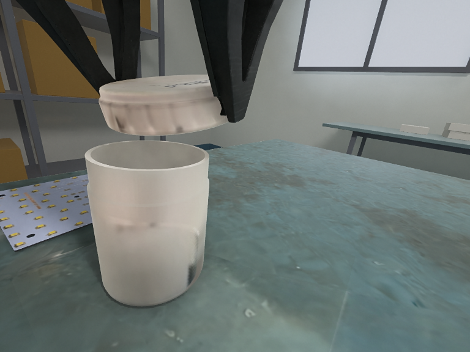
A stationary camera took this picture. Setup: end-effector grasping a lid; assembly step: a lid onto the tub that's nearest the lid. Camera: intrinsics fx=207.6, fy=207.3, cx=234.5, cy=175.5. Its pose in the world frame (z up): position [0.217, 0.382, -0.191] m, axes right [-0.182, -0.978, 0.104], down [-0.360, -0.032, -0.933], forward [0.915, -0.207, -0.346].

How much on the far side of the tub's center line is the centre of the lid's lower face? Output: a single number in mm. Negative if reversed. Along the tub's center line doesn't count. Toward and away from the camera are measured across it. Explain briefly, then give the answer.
Lower end at [177, 114], tub at [153, 152]
Gap along the axis ≈ 17.2 mm
Pushed straight on, it lands at [177, 148]
Its miss has a component of 4.6 px farther from the camera
Scale that way ≈ 0.5 px/mm
Offset = 4.6 / 0.5 = 9.2 mm
Final answer: +9.2
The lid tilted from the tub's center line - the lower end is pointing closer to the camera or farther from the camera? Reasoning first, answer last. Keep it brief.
If it were straight, the lid would be seen about 85° from end-on
It's seen about 77° from end-on
Its top leans 85 - 77 = 8° closer to the camera, so its lower end points farther from the camera
Final answer: farther
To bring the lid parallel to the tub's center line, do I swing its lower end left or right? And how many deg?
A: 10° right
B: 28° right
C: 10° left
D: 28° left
C
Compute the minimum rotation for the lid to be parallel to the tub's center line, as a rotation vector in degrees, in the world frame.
[10, 9, 0]
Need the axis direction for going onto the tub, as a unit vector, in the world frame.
[0.00, 0.00, -1.00]
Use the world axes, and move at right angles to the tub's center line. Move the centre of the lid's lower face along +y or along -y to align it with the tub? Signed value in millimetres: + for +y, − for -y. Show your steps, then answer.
Move right ≈ -11.5 mm, along [0.12, -0.99, 0.00]
Move farther from the camera ≈ -9.2 mm, along [0.99, 0.12, 0.00]
y: -11.5 × -0.99 + -9.2 × 0.12 = 10.3 mm
Final answer: +10.3
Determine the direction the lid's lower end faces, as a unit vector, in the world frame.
[0.15, -0.16, -0.97]
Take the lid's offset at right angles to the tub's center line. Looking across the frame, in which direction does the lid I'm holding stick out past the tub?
To the right.
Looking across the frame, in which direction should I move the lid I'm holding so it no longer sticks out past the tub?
To the left.
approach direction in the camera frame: [-0.10, 0.93, 0.35]
